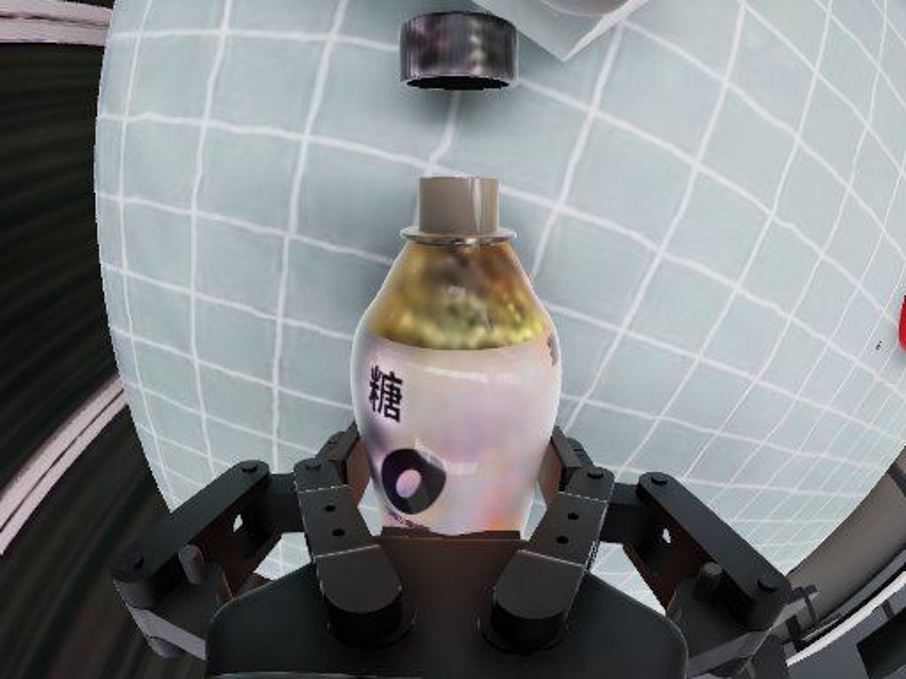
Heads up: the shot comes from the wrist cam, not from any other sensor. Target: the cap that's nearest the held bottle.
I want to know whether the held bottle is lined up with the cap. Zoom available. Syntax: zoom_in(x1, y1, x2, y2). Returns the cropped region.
zoom_in(160, 0, 700, 540)
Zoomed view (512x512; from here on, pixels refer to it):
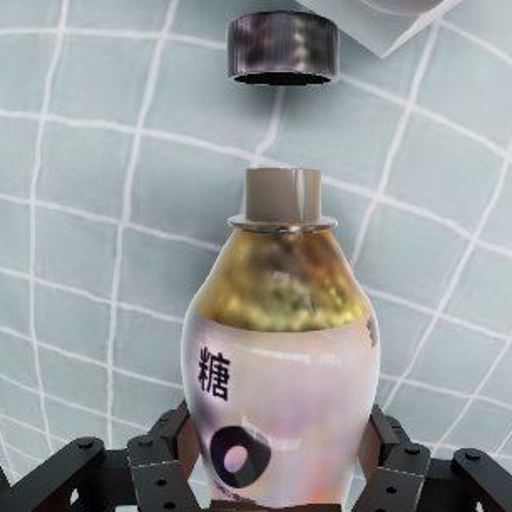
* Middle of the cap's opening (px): [282, 79]
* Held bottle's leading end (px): [283, 168]
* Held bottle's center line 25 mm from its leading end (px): [282, 252]
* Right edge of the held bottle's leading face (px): [321, 169]
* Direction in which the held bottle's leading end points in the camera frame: [0.00, -0.92, -0.39]
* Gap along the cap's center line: 27 mm
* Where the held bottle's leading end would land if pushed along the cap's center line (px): [283, 77]
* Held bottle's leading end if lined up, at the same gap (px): [281, 167]
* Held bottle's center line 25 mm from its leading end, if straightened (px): [282, 250]

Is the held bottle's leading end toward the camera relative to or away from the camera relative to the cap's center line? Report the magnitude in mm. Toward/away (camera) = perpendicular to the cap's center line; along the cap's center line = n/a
Hard to tell from this view: somewhere between 13 mm toward and 3 mm away. I'd look again from closer, or from another side.

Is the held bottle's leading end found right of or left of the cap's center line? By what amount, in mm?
0 mm

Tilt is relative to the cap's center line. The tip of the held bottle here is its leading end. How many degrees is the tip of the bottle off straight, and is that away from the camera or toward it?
6°, away from the camera

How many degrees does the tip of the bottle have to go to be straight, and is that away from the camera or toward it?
6°, toward the camera
